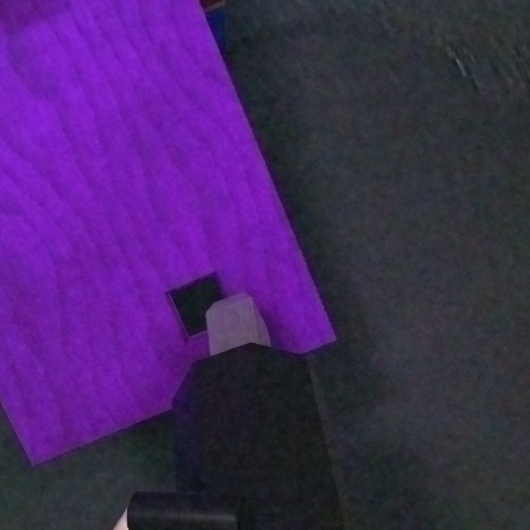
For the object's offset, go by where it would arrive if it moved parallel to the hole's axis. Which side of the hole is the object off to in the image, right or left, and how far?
Right, 7 mm
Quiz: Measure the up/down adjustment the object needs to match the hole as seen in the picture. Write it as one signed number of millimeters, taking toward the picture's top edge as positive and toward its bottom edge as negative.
-1 mm
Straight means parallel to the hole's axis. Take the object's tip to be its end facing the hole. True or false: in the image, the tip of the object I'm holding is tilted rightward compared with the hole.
False
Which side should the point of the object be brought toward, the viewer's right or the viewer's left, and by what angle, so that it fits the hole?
The viewer's right, 6°
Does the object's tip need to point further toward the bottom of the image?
Yes
